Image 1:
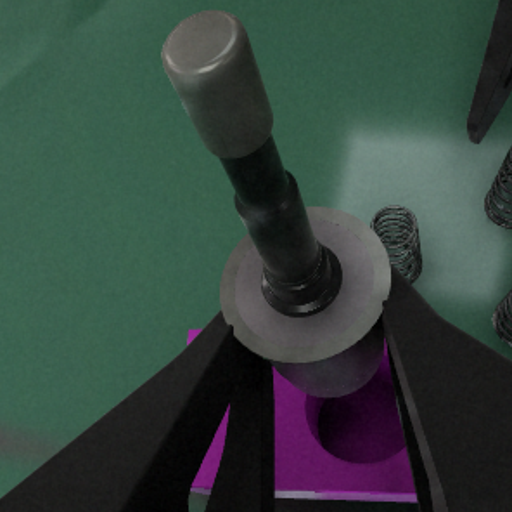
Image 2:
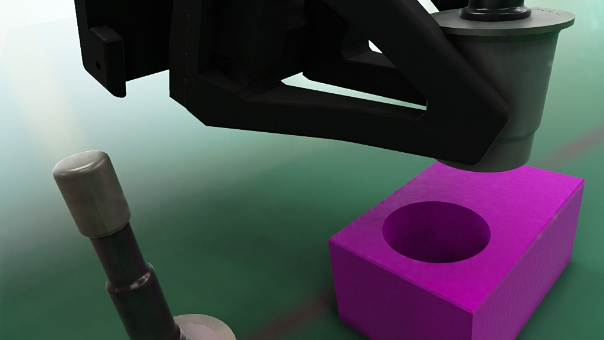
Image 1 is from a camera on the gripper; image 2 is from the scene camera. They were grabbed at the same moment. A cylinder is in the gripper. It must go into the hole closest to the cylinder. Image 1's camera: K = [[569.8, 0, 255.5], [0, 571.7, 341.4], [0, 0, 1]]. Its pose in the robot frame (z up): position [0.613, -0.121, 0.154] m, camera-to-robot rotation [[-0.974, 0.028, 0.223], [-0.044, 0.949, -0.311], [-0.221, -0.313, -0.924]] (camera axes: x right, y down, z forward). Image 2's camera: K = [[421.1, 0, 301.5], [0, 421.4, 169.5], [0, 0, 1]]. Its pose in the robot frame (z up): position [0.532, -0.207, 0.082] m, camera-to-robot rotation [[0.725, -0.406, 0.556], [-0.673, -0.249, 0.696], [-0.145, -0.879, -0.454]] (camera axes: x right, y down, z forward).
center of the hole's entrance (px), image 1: (361, 405)
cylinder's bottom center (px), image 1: (329, 346)
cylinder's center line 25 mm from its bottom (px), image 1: (309, 299)
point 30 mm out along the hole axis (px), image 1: (354, 376)
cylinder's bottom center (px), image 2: (476, 150)
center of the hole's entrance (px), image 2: (434, 229)
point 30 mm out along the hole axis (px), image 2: (434, 133)
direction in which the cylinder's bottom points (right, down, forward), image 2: [0.07, 0.88, 0.46]
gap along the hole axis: 24.7 mm
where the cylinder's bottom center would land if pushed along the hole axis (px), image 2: (472, 229)
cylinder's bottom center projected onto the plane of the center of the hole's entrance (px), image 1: (338, 374)
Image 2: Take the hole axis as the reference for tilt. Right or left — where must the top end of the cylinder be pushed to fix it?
It must be pushed to the left.
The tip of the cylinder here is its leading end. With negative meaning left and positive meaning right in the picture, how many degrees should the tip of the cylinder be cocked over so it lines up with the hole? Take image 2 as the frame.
4.0°
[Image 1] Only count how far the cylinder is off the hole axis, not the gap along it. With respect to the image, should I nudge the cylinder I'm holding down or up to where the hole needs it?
down
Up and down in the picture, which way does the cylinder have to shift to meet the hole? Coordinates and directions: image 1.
Down
